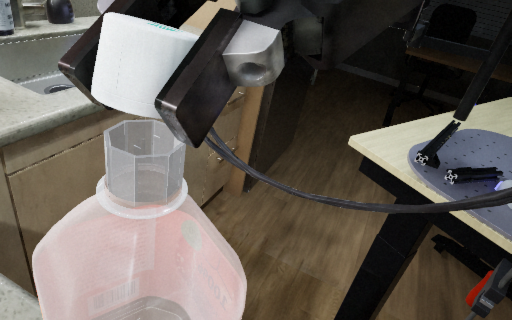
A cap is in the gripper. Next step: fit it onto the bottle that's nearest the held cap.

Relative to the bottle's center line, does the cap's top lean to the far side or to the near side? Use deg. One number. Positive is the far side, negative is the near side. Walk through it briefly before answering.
If it were straight, the cap would be seen about 66° from end-on
It's seen about 75° from end-on
Its top leans 75 - 66 = 9° to the far side, so its leading end points to the near side
So: 9

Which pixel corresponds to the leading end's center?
(147,102)

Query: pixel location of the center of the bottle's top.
(145,136)

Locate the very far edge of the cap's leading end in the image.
(146,90)

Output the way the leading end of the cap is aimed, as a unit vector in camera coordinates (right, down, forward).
[-0.27, 0.90, 0.35]

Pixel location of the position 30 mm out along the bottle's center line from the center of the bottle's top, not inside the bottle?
(147,48)

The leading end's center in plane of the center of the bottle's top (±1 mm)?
no

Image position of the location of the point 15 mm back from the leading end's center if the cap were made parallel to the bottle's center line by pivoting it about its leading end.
(148,55)

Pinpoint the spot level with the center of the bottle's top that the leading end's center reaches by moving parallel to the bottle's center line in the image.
(146,136)

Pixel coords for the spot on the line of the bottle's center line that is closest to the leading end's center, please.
(146,102)
